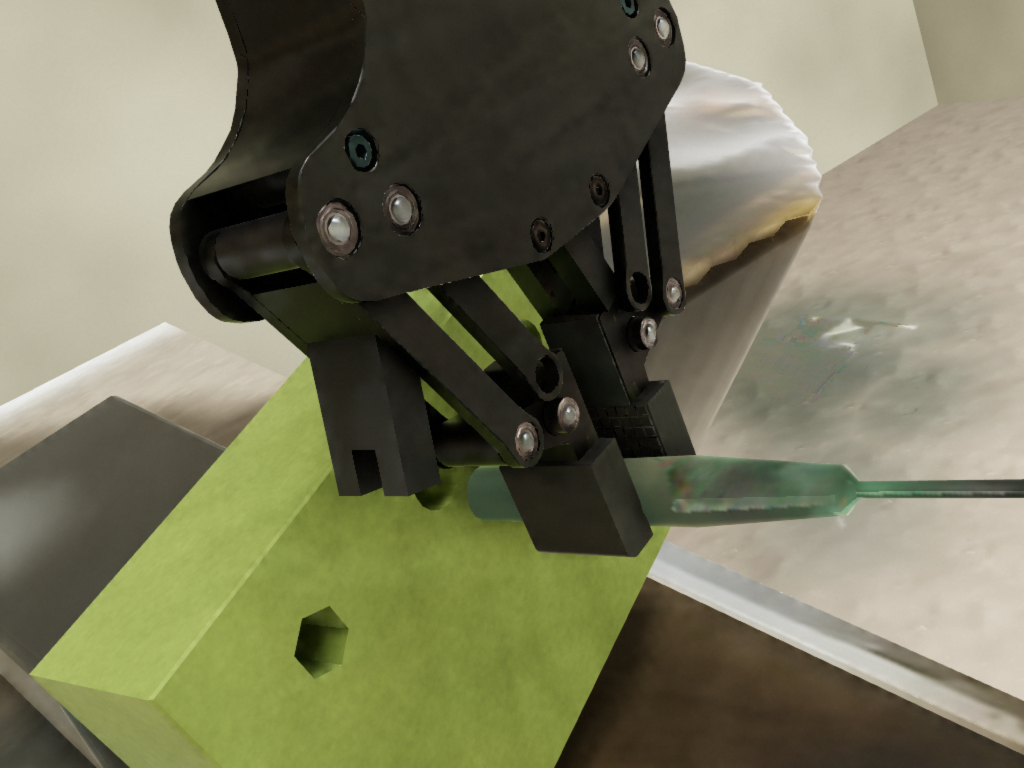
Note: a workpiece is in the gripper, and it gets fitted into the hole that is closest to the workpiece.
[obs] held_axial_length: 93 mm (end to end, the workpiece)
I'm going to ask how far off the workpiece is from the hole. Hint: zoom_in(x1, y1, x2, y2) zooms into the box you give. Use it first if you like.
zoom_in(360, 410, 550, 600)
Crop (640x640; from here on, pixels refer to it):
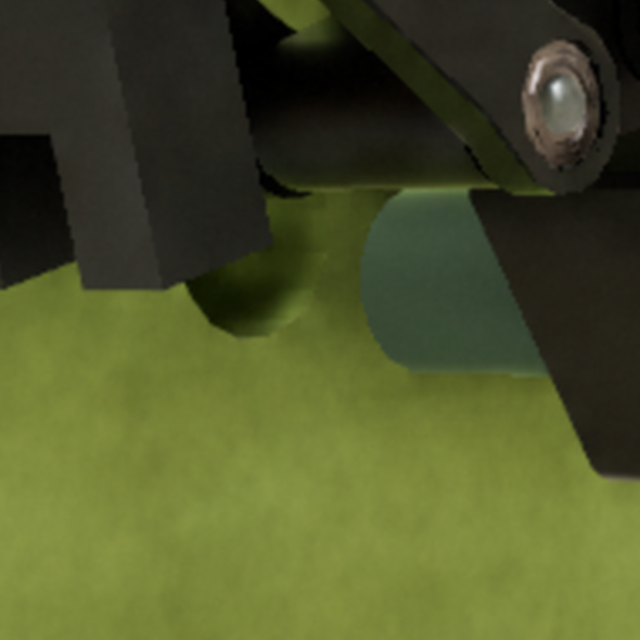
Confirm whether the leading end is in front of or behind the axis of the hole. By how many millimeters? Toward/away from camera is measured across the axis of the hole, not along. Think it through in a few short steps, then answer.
Leading end at (409, 278), hole at (253, 230)
Gap along the axis ≈ 6.4 mm
Pushed straight in, it lands at (321, 279)
Its miss has a component of 68.1 px away from the viewer
Scale that way ≈ 12.82 px/mm
Offset = 68.1 / 12.82 = 5.3 mm
=> 5.3 mm behind
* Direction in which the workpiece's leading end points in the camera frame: [-0.76, 0.07, 0.64]
